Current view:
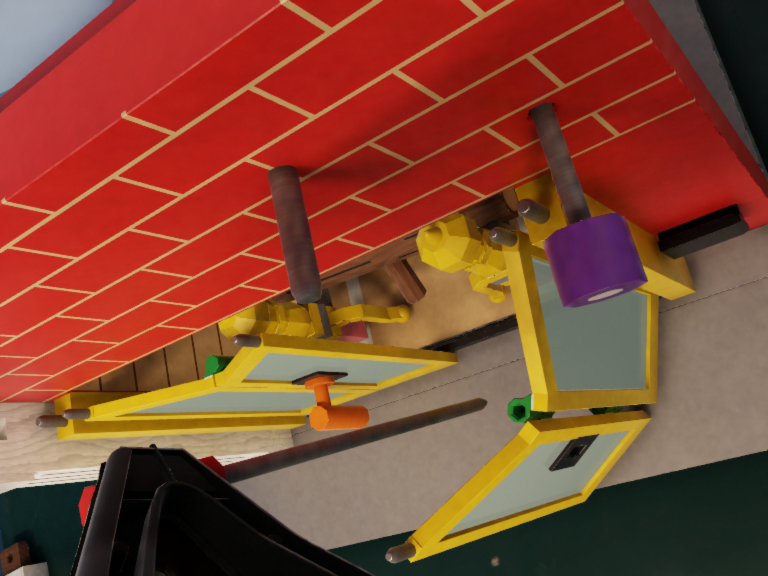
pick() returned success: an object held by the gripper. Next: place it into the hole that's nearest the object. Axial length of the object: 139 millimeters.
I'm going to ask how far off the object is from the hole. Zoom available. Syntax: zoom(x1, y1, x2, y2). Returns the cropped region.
zoom(410, 290, 560, 440)
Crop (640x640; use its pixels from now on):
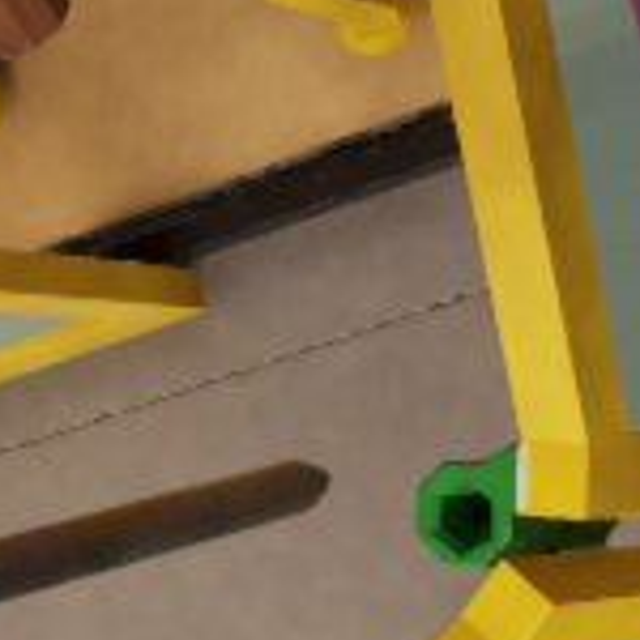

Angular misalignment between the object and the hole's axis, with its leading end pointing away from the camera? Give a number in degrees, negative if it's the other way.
-3

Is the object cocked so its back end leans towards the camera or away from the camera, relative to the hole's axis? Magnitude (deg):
away, 3°

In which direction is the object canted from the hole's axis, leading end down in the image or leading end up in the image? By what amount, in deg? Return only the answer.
up, 7°

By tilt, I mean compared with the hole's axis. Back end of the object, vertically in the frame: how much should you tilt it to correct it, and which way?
7°, up

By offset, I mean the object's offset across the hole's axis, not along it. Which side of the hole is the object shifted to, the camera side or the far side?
The camera side, 4 mm.
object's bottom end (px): (322, 479)
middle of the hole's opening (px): (462, 514)
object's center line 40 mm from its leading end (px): (19, 564)
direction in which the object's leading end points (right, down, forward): [0.60, -0.02, 0.80]
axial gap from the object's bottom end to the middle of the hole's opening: 34 mm
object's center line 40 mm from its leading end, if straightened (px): (41, 482)
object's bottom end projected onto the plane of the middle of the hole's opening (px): (506, 477)
